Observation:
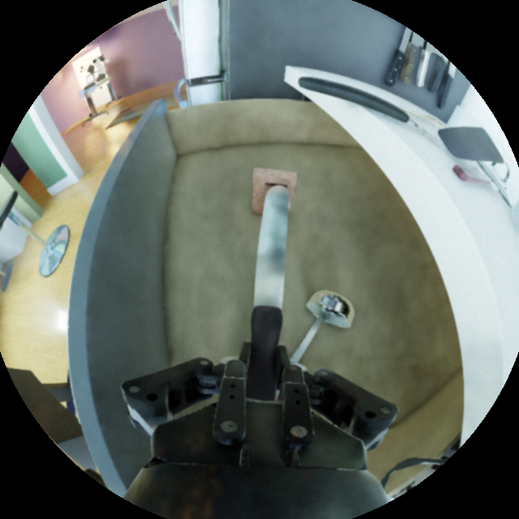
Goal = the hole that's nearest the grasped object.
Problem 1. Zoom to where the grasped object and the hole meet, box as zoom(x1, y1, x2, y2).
zoom(230, 170, 330, 270)
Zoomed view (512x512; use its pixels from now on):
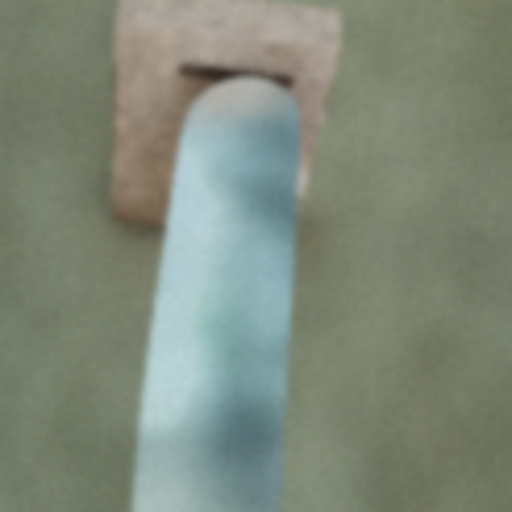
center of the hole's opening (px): (235, 76)
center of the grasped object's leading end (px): (245, 77)
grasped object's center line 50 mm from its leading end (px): (231, 231)
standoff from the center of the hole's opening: 2.9 mm
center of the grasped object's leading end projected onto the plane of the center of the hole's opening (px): (246, 70)
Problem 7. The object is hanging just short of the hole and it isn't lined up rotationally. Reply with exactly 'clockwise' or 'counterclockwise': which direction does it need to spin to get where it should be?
clockwise
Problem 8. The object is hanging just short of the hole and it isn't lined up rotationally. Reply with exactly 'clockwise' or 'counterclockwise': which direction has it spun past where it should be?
counterclockwise
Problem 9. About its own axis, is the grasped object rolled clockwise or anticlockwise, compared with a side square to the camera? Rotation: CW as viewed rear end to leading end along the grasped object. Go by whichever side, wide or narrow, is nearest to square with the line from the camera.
anticlockwise
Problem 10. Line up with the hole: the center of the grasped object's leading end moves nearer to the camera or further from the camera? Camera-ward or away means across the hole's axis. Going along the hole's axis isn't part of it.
further
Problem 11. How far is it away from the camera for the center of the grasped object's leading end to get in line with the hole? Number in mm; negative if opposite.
2.5
